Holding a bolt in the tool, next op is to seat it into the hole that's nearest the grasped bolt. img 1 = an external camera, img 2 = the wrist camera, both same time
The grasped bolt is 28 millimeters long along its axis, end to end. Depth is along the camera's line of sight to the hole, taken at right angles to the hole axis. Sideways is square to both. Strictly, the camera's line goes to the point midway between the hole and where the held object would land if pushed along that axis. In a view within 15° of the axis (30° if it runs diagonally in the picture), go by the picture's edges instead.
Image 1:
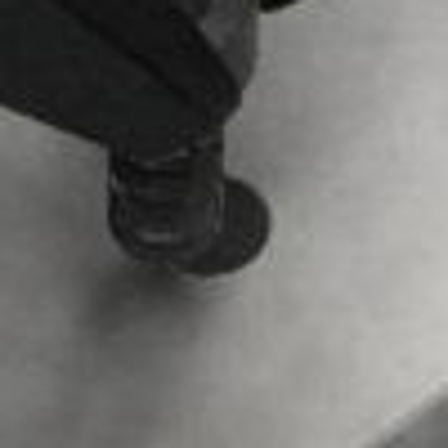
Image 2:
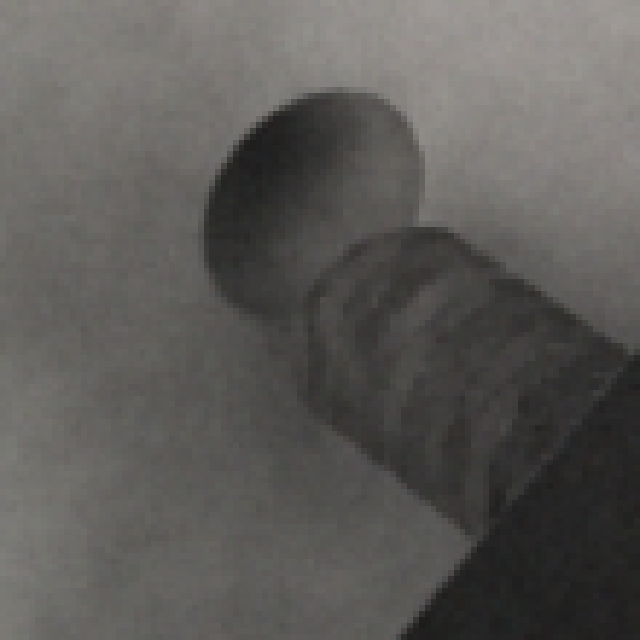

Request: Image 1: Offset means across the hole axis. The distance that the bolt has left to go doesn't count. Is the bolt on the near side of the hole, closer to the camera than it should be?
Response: Yes

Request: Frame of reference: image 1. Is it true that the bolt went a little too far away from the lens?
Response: No

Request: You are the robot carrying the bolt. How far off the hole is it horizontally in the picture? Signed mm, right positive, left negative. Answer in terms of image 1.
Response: -3.1 mm

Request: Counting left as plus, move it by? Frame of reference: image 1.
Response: -3.1 mm

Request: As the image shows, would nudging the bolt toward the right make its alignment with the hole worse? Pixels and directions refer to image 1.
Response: No
